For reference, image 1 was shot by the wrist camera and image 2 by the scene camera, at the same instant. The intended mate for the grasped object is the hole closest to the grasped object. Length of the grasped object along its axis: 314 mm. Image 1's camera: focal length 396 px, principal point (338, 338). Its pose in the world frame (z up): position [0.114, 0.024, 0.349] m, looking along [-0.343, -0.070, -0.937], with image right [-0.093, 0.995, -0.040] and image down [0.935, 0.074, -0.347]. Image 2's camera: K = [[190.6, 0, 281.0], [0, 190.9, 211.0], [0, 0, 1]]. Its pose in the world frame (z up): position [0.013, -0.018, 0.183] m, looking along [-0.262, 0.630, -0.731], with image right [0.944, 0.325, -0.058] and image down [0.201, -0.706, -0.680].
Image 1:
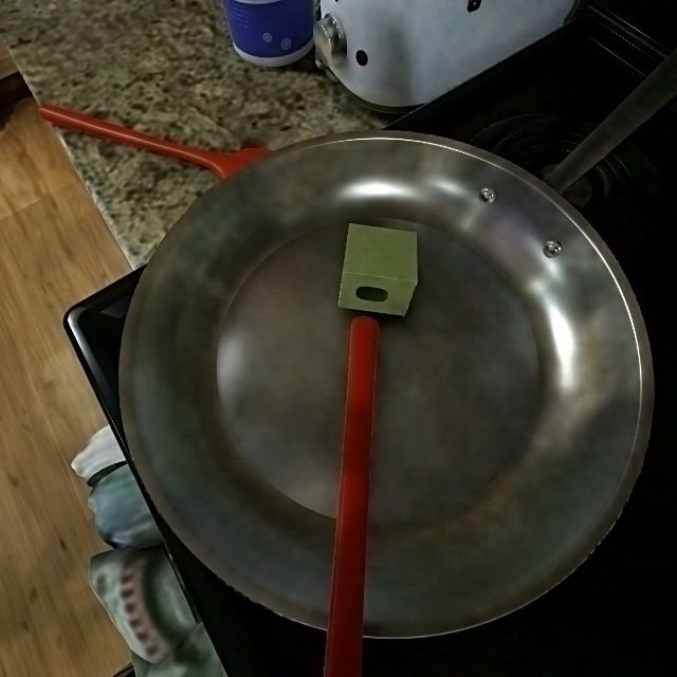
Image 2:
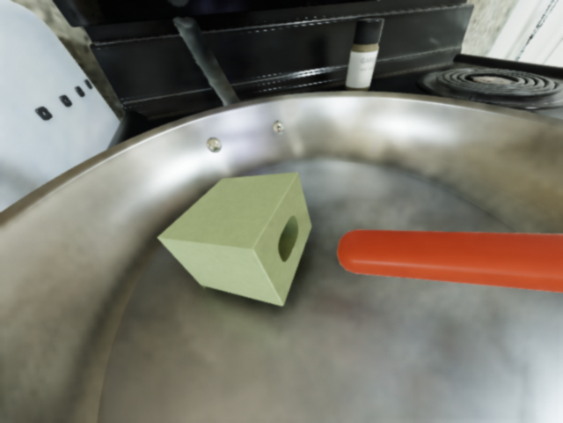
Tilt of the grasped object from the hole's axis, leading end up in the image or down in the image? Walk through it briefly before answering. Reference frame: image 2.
Leading end at (338, 249)
30 mm back along its center line: (445, 255)
If it were straight, that would be at (444, 259)
The difference has a component of 4.2 px up in the image
At about 3.53 px/mm, that's 4.2 / 3.53 = 1.2 mm
Its rear end leans asin(1.2 / 30) = 2° that way, so its leading end points down in the image
Answer: down

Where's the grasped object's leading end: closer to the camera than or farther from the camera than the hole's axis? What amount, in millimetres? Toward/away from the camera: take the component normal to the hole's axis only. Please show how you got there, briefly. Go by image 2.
Image 2: leading end at (338, 249), hole at (289, 237)
Image 1: leading end at (365, 319), hole at (371, 294)
Let g be the gap along the axis, d the offset away from image 2's camera, and s the offset downward in image 2
s ≈ 2.8 mm
In image 2 it looks 18.2 mm out along the axis: 0.91 g + 0.4 d - 0.01 s = 18.2
In image 1 it looks -3.1 mm across the axis (right is positive): 0.57 d - 0.82 s = -3.1
Solving: g = 20.7 mm, d = -1.4 mm
Answer: 1.4 mm closer

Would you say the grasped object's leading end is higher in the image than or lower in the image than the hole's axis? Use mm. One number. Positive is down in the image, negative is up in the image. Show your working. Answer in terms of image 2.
Leading end at (338, 249), hole at (289, 237)
Gap along the axis ≈ 20.6 mm
Pushed straight in, it lands at (287, 244)
Its miss has a component of 6.8 px down in the image
Scale that way ≈ 2.44 px/mm
Offset = 6.8 / 2.44 = 2.8 mm
Answer: 2.8

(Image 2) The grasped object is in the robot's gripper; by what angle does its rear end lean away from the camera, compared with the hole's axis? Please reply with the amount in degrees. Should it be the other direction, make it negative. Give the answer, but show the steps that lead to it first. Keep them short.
If it were straight, the grasped object would be seen about 81° from end-on
It's seen about 78° from end-on
Its rear end leans 81 - 78 = 3° closer to the camera, so its leading end points farther from the camera
Answer: -3
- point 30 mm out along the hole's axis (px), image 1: (369, 331)
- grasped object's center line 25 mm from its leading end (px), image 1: (363, 351)
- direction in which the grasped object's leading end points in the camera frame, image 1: [0.09, -0.78, 0.62]
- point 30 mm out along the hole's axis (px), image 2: (367, 243)
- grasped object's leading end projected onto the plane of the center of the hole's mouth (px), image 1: (367, 294)
